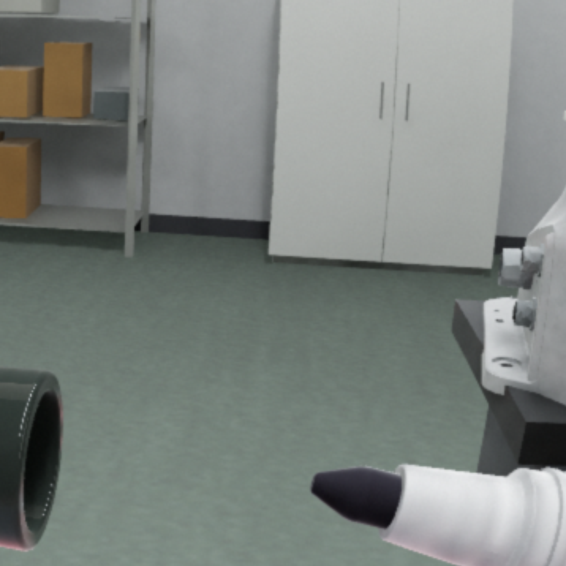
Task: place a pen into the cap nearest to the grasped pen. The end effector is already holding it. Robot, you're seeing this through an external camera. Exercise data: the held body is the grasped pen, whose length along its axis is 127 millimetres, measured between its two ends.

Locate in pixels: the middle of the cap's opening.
[42, 461]
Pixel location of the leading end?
[312, 482]
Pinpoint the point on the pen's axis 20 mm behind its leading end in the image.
[514, 529]
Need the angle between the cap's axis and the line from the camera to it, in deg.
78°
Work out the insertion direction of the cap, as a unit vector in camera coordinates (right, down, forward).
[-0.98, -0.07, 0.21]
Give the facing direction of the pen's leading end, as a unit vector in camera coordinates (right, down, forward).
[-0.96, -0.26, 0.14]
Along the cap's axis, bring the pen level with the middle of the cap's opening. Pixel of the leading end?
[48, 455]
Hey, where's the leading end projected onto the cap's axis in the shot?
[313, 488]
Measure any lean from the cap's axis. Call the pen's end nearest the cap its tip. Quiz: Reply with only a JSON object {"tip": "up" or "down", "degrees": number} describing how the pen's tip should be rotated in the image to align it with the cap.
{"tip": "down", "degrees": 10}
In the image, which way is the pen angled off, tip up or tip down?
Tip up
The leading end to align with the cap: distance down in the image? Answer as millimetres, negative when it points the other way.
0.6
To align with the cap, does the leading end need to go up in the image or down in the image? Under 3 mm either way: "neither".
neither
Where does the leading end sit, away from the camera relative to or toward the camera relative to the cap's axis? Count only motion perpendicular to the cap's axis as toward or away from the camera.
away
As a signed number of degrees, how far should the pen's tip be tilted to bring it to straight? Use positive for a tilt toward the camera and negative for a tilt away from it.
-7°
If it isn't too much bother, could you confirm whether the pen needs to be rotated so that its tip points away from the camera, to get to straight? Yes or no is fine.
Yes
